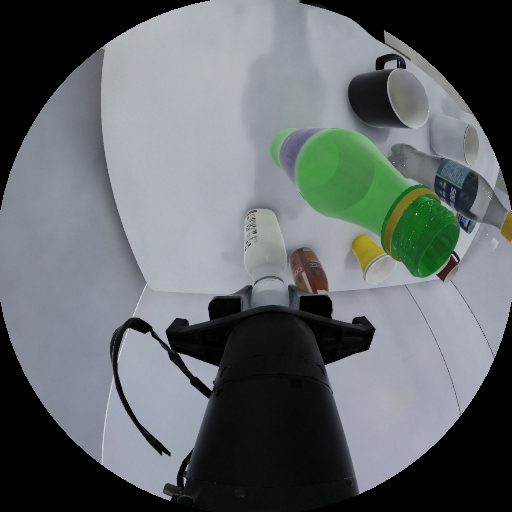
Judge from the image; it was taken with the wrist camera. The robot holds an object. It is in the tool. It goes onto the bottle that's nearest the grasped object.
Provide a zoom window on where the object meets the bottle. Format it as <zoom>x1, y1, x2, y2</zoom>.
<zoom>220, 260, 320, 360</zoom>
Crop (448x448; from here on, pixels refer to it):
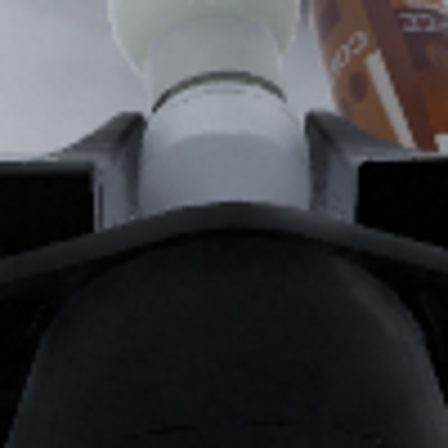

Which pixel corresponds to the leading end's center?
[224, 152]

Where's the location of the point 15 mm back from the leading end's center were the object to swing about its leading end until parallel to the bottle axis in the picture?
[231, 204]

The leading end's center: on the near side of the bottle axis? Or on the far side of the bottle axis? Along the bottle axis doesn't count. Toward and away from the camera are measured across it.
Far side

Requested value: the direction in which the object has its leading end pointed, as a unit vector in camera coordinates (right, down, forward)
[0.06, -0.41, 0.91]

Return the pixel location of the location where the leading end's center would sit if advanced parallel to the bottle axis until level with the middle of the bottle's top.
[221, 129]

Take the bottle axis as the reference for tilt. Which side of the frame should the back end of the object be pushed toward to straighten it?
Right

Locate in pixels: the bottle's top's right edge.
[290, 110]

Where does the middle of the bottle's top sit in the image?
[219, 119]

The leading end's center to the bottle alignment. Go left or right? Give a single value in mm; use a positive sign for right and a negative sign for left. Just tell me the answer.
0

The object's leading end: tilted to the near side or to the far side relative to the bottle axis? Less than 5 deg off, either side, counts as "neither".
Far side

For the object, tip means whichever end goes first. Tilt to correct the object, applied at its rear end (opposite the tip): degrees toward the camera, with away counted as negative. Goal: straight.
-16°

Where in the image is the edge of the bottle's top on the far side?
[225, 162]
